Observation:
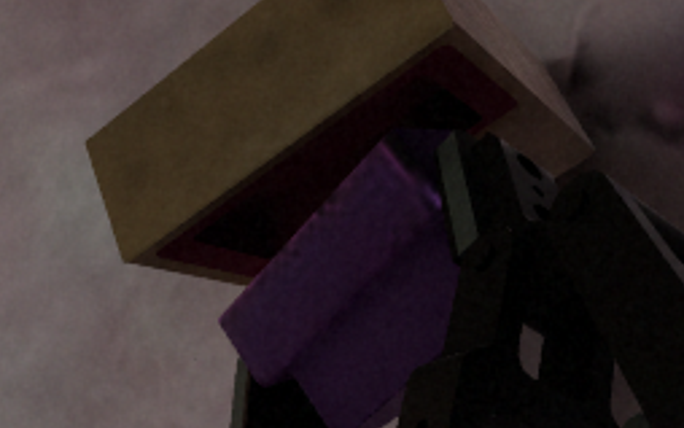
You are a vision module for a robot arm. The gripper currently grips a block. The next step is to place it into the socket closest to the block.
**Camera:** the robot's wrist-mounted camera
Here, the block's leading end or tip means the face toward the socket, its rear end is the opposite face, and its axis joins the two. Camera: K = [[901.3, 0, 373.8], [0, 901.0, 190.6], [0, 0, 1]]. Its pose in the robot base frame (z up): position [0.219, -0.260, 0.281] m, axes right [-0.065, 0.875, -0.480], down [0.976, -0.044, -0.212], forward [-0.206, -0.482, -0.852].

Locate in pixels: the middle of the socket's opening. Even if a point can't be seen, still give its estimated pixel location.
(340, 177)

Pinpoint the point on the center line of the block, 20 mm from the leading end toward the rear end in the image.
(391, 297)

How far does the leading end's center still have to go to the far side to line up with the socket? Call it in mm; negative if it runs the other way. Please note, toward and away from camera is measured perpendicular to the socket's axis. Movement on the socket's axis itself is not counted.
-1

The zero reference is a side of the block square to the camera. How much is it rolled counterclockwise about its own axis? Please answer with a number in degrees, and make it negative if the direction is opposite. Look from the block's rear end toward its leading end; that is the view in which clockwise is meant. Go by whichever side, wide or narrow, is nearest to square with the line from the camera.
30

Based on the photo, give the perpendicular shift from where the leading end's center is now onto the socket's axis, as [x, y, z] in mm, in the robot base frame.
[-2.3, 3.9, -1.2]

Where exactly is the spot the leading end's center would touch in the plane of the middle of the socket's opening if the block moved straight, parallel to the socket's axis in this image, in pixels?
(322, 187)

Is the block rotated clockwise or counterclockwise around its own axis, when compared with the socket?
Counterclockwise

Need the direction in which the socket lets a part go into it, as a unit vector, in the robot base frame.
[-0.86, -0.51, 0.00]

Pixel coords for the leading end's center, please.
(339, 226)

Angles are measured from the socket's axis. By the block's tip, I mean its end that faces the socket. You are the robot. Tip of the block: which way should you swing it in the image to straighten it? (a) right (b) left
a

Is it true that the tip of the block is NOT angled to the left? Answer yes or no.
no

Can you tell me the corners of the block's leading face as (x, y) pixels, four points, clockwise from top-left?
(392, 126), (466, 130), (299, 303), (213, 322)

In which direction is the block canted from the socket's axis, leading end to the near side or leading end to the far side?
Near side
